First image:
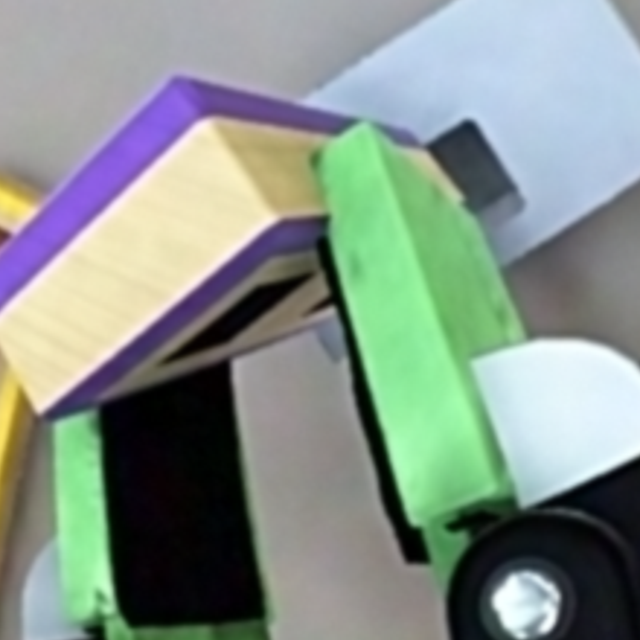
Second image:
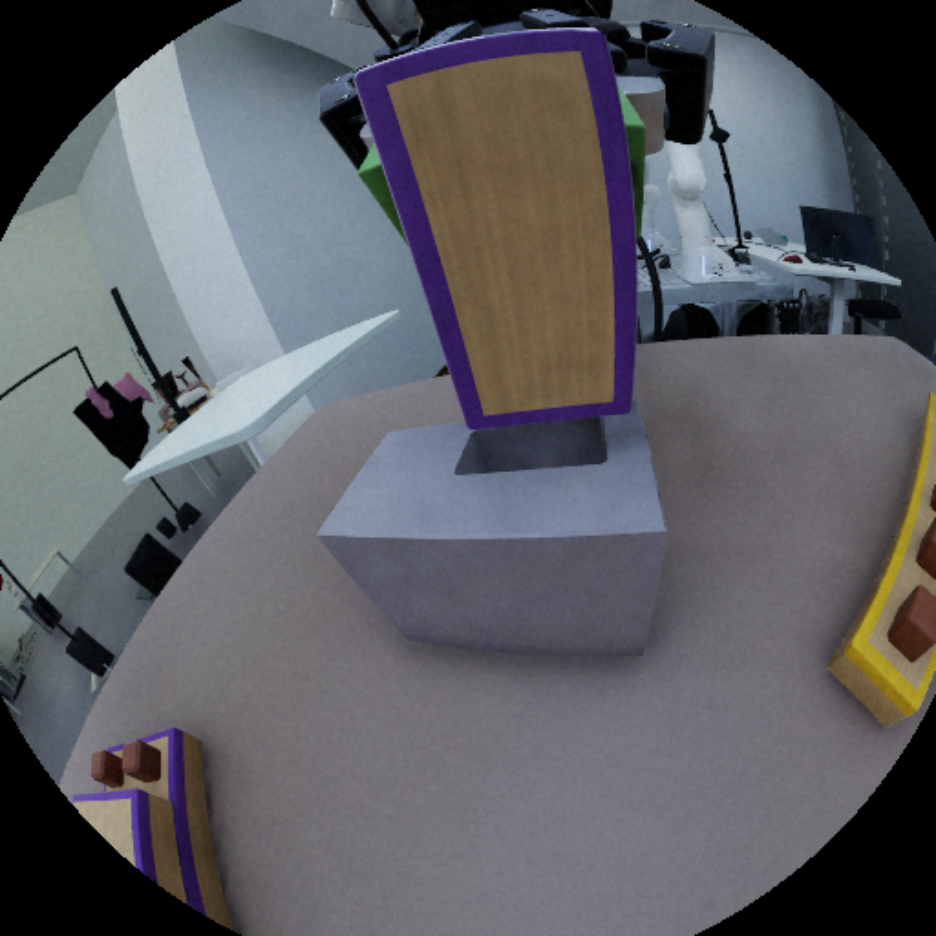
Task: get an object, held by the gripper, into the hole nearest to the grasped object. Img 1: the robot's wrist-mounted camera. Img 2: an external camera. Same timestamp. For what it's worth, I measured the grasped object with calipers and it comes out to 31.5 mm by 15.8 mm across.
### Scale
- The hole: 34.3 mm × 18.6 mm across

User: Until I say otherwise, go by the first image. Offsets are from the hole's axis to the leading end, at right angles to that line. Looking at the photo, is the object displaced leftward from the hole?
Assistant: Yes
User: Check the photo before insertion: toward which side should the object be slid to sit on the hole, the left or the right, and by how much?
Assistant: The right, 6.8 mm
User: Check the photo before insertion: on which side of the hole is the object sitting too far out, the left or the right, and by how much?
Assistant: The left, 6.8 mm
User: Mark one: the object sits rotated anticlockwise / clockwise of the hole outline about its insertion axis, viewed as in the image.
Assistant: anticlockwise
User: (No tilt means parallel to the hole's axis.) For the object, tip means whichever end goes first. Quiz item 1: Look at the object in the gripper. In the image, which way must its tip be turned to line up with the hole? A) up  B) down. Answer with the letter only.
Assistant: A
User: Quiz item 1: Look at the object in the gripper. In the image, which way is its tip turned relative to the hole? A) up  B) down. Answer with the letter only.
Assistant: B
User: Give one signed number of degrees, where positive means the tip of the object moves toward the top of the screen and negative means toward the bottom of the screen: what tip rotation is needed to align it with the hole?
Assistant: 4.9
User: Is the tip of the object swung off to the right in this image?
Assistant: Yes.
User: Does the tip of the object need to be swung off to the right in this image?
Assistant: No.
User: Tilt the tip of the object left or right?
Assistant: Left
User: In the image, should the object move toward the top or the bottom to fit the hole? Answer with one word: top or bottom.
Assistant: top
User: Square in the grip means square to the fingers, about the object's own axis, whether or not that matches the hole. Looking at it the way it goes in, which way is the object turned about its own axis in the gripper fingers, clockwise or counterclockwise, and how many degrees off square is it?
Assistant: 9.0° counterclockwise
